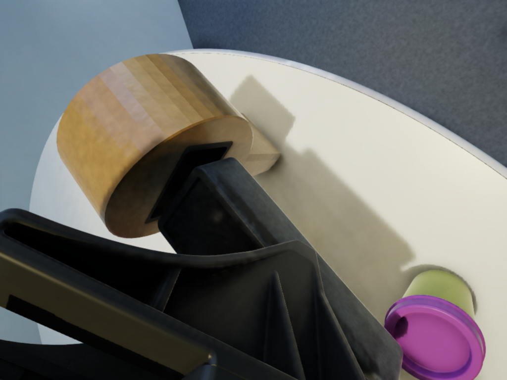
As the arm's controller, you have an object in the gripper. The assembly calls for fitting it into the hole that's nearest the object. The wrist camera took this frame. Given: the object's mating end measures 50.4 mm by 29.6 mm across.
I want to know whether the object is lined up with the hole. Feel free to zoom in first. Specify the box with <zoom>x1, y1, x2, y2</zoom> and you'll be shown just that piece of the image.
<zoom>110, 100, 310, 300</zoom>
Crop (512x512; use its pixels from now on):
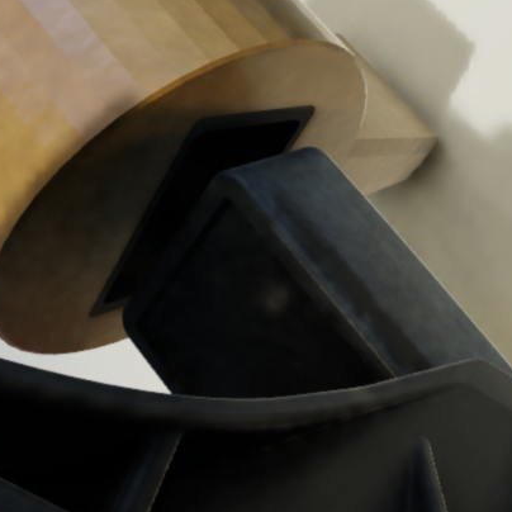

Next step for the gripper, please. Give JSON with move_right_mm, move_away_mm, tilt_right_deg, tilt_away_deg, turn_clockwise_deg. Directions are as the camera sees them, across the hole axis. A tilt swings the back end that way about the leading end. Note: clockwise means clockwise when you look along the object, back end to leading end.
{"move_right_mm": 0.1, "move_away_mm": 8.3, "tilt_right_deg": -1, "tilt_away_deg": -5, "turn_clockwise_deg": 0}
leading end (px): (212, 227)
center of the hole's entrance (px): (201, 212)
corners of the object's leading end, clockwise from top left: (215, 164), (310, 139), (209, 274), (115, 314)
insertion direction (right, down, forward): [-0.63, -0.72, 0.28]
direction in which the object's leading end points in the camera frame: [-0.65, -0.74, 0.19]
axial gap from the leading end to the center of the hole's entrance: 7.9 mm
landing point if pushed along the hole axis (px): (190, 200)
